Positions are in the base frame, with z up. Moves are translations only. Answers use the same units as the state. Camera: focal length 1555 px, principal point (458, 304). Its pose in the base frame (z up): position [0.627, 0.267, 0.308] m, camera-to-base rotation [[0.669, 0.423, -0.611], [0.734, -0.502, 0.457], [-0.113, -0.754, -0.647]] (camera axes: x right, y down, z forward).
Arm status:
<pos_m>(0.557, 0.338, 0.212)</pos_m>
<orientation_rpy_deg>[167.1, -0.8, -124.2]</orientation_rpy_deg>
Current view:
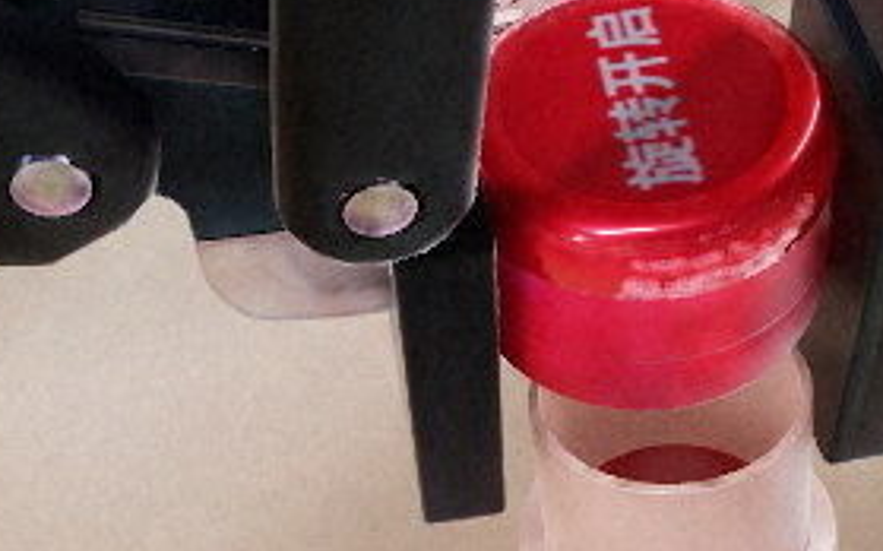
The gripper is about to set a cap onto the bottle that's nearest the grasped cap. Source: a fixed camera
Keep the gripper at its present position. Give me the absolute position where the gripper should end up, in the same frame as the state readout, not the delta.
(0.557, 0.338, 0.212)
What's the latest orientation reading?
[167.1, -0.8, -124.2]
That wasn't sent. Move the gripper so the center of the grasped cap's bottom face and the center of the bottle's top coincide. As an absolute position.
(0.560, 0.338, 0.201)
